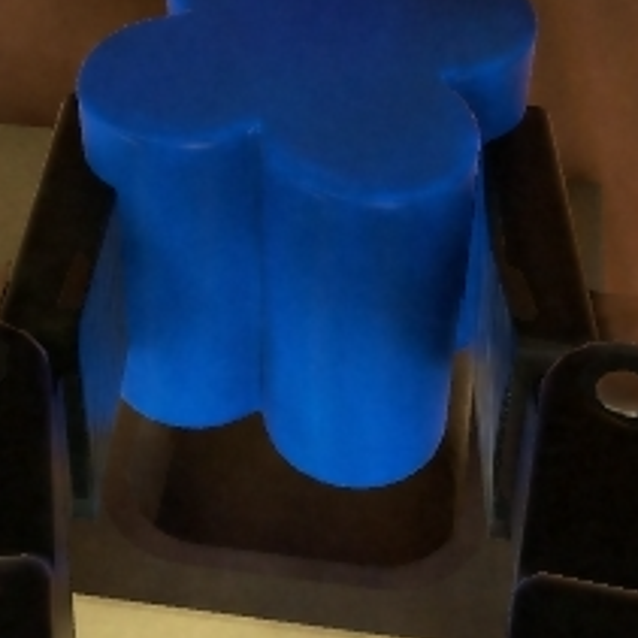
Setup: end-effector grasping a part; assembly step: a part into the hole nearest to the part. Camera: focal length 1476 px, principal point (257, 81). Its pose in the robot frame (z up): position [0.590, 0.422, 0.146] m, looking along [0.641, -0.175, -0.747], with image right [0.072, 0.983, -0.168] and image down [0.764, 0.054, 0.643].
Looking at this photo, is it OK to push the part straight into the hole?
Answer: Not yet. Turn the part 15.2 degrees counterclockwise, as seen from its tail end. Then guide it straight in.

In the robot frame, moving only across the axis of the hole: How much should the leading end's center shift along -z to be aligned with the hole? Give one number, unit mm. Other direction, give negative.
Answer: -0.4

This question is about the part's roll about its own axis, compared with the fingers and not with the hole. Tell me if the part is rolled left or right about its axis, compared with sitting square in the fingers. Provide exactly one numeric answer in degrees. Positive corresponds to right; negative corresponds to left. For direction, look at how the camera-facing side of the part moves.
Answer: -20.6

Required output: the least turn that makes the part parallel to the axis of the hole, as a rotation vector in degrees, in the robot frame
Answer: [0, 0, 0]

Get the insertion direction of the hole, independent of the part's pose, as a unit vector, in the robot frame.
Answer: [1.00, -0.07, 0.00]

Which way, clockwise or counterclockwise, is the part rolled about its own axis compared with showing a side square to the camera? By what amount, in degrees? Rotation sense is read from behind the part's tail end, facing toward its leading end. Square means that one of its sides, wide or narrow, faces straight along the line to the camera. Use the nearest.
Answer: 21.3 degrees clockwise

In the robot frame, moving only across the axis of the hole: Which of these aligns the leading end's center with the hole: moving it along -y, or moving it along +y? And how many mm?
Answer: 0.2 mm +y

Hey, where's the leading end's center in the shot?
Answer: (306, 328)

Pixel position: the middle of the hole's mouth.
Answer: (305, 415)

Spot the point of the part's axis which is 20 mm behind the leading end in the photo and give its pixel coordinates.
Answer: (309, 197)

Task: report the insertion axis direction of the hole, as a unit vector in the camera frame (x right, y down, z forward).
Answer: [0.01, 0.76, 0.65]

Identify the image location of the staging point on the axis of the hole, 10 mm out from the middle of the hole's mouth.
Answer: (307, 359)

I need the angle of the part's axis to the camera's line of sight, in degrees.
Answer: 39.8

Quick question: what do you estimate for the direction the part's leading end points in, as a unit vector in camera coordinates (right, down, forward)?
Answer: [0.01, 0.76, 0.65]

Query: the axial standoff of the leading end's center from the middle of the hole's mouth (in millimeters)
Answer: 14.7

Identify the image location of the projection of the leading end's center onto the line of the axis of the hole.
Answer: (308, 332)

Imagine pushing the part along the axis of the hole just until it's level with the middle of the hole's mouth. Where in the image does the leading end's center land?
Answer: (304, 412)
